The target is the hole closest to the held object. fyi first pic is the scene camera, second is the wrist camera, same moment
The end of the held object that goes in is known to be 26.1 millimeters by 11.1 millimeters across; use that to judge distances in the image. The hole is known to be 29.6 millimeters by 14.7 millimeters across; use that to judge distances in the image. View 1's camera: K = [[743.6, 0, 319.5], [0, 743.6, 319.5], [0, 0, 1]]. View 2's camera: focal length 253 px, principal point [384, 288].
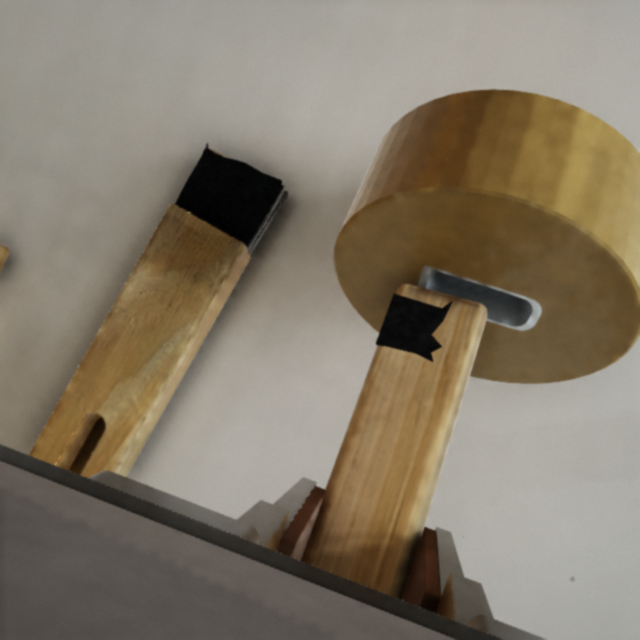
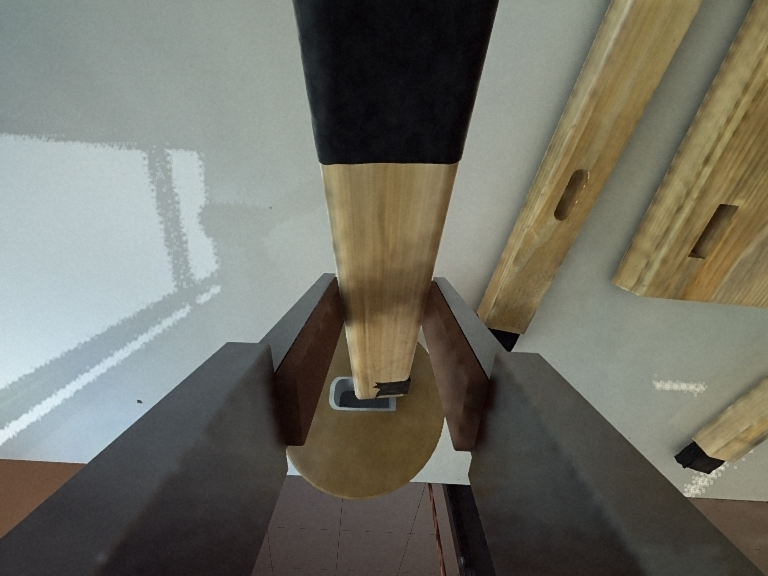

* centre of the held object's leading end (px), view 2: [380, 388]
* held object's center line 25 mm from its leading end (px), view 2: [381, 367]
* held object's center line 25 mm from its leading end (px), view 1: [417, 378]

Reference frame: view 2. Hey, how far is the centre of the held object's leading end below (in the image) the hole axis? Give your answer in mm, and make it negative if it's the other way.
-1.4

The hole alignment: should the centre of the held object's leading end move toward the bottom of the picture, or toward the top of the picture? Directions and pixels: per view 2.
down
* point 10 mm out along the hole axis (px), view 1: [468, 329]
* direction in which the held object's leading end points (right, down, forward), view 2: [-0.03, 0.68, 0.73]
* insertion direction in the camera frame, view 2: [-0.03, 0.59, 0.80]

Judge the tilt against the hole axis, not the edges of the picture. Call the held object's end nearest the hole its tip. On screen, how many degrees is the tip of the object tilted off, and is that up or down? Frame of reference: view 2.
6°, down

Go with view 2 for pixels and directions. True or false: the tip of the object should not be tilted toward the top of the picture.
False
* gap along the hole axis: 2.4 mm
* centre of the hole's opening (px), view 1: [477, 300]

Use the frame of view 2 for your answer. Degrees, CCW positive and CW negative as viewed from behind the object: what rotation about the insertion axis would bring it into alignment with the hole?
-5°

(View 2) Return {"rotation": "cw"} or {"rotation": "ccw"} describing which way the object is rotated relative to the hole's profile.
{"rotation": "ccw"}
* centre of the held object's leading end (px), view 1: [443, 300]
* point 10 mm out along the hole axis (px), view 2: [362, 387]
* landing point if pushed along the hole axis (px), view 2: [380, 390]
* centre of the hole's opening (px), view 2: [362, 392]

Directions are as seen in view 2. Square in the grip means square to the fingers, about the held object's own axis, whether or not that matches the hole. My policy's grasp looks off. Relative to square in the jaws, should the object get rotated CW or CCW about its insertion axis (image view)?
CW
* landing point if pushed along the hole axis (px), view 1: [445, 293]
